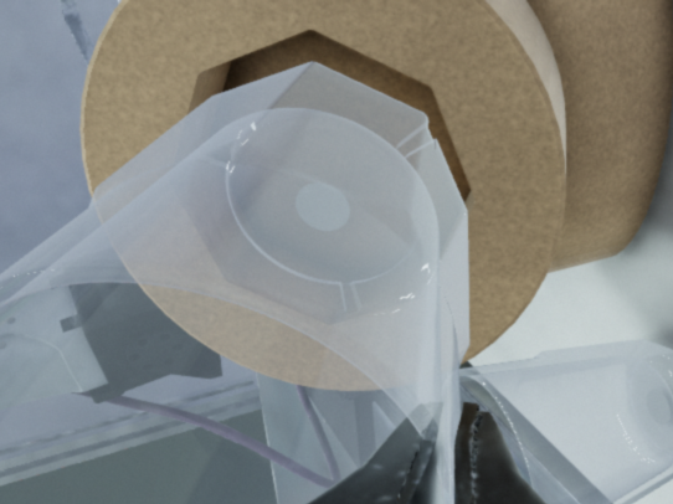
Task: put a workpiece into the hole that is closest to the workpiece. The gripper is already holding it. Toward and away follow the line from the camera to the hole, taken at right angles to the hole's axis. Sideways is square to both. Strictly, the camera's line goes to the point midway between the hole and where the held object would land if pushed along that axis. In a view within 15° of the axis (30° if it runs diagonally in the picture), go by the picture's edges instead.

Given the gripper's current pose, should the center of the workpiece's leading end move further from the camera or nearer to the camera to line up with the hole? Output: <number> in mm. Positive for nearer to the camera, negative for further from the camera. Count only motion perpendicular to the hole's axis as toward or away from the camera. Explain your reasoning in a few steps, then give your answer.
Leading end at (326, 199), hole at (320, 191)
Gap along the axis ≈ 8.5 mm
Pushed straight in, it lands at (334, 185)
Its miss has a component of 12.3 px nearer to the camera
Scale that way ≈ 3.71 px/mm
Offset = 12.3 / 3.71 = 3.3 mm
=> -3.3

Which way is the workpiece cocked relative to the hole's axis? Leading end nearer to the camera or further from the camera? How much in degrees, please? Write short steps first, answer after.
If it were straight, the workpiece would be seen about 26° from end-on
It's seen about 34° from end-on
Its tail end leans 34 - 26 = 8° further from the camera, so its leading end points nearer to the camera
=> 8° nearer

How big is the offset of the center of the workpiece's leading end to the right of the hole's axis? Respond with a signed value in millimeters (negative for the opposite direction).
+2.1
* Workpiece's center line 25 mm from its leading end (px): (299, 259)
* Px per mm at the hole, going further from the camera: 3.7
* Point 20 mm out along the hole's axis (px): (299, 224)
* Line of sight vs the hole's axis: 26°
